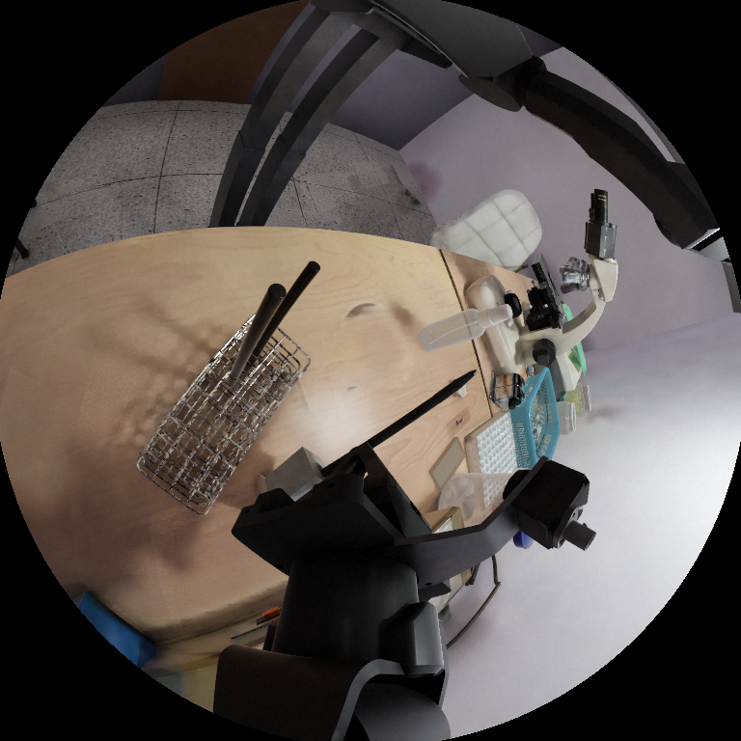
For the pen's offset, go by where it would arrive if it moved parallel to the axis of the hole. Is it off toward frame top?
No
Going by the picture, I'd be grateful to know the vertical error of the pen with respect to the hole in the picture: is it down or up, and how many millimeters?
Down, 5.5 mm
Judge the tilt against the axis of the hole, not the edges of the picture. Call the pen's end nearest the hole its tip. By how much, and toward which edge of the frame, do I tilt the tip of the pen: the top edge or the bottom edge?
8° toward the bottom edge
